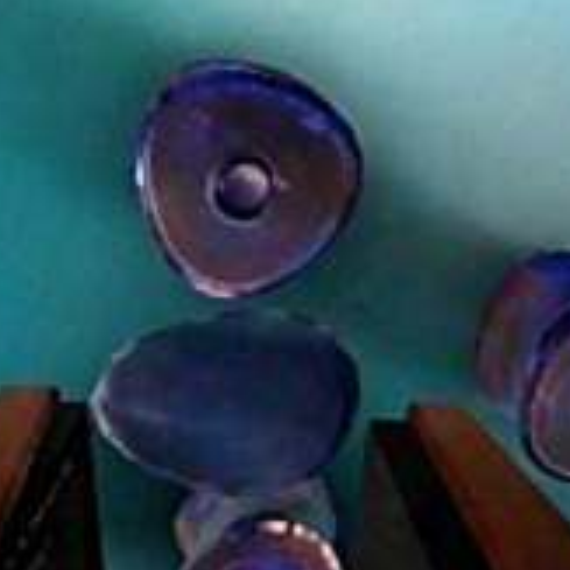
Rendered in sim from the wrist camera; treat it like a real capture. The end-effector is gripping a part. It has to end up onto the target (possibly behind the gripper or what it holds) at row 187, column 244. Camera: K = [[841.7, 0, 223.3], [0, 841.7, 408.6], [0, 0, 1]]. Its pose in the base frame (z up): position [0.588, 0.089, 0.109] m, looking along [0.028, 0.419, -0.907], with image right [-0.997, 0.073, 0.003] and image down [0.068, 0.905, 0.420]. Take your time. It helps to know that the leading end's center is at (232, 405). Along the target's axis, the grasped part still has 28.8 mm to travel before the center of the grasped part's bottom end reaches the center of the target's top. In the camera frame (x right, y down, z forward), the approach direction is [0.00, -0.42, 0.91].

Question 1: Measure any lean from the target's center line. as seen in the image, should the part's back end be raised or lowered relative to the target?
it should be raised.

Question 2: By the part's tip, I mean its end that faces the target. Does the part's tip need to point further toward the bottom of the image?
Yes

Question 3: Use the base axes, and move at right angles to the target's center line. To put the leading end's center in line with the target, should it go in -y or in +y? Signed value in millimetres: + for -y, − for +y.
+11.1

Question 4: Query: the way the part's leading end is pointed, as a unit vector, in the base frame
[-0.03, -0.37, -0.93]
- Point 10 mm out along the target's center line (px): (247, 207)
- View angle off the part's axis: 46 degrees
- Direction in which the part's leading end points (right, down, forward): [0.00, -0.73, 0.69]
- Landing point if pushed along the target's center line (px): (228, 294)

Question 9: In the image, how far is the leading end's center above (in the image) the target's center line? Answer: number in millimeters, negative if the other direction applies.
-11.2

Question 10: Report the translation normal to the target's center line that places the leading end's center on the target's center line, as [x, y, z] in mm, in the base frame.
[-2.4, -11.1, 0.0]

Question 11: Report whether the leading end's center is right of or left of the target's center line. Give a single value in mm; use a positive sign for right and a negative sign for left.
-1.6

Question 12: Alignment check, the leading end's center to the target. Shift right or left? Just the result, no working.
Right

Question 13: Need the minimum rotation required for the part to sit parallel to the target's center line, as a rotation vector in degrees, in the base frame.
[22, -2, 0]
